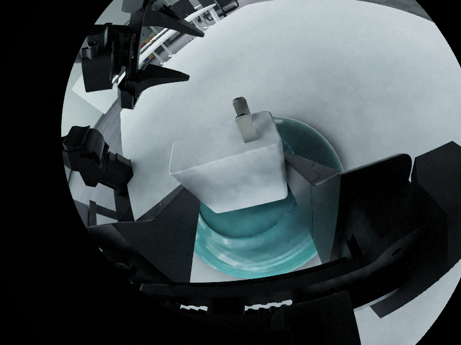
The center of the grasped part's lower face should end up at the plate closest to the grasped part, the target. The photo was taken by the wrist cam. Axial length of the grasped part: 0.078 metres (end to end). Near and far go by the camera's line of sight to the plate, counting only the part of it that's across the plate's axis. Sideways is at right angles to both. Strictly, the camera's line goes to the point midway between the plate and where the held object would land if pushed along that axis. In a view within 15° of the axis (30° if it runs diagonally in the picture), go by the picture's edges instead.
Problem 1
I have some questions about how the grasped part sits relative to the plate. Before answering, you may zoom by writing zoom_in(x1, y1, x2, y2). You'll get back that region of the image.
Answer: zoom_in(120, 70, 380, 330)
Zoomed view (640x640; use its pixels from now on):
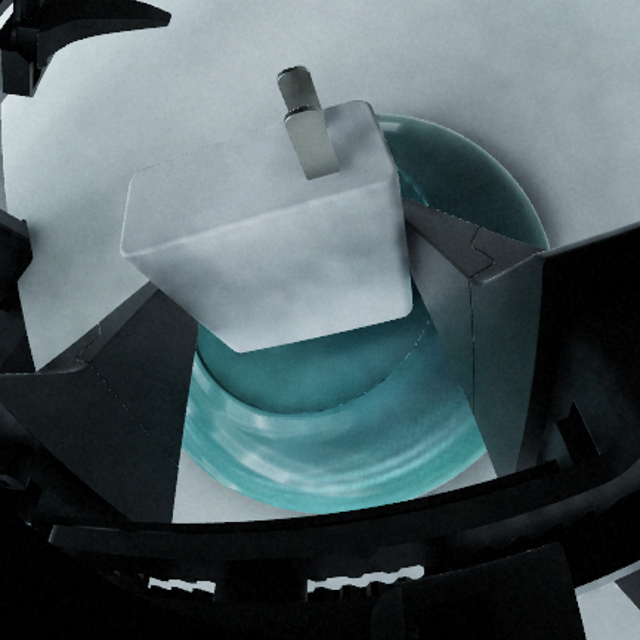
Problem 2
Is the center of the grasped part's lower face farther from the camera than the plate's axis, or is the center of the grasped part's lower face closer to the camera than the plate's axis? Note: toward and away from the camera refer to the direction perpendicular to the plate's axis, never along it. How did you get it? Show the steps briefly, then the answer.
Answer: Leading end at (315, 300), plate at (303, 270)
Gap along the axis ≈ 9.2 mm
Pushed straight on, it lands at (326, 308)
Its miss has a component of 42.5 px closer to the camera
Scale that way ≈ 2.46 px/mm
Offset = 42.5 / 2.46 = 17.3 mm
Final answer: Closer
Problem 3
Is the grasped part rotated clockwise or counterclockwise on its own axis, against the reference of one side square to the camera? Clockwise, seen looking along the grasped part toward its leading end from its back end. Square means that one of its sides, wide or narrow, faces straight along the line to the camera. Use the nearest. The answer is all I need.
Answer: Clockwise
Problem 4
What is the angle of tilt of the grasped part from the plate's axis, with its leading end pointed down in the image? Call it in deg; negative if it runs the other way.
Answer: 10
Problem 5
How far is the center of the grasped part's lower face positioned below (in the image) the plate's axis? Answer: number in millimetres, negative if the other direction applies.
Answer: 5.1
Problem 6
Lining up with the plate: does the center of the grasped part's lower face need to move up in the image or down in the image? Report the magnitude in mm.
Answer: Up, 5.1 mm
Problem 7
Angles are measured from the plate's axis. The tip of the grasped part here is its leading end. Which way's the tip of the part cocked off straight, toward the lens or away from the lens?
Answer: Away
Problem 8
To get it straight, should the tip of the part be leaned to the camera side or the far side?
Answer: Lean it 3° to the camera side.
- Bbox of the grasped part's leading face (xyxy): [229, 244, 415, 355]
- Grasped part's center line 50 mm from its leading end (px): (262, 206)
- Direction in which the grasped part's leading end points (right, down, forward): [0.32, 0.51, 0.80]
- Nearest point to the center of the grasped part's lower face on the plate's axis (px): (292, 260)
